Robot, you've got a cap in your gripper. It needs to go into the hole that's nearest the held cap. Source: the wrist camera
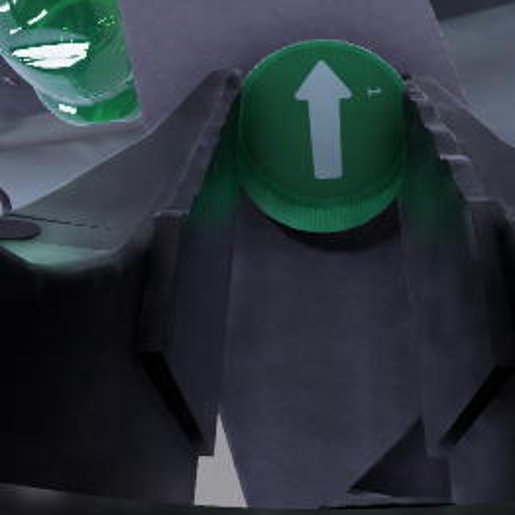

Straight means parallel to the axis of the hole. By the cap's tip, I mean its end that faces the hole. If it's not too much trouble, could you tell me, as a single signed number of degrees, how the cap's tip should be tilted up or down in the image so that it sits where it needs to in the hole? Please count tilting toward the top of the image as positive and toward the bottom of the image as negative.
+6.5°

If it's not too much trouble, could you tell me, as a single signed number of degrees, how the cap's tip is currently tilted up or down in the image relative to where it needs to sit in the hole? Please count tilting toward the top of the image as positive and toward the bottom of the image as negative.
-6.5°

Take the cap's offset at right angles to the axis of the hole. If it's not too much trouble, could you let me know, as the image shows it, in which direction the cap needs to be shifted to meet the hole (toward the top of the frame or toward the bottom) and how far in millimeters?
Toward the top of the frame, 1.2 mm

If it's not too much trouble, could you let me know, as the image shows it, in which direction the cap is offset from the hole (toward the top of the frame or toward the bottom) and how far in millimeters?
Toward the bottom of the frame, 1.2 mm

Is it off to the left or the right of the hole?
left

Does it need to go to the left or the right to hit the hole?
right
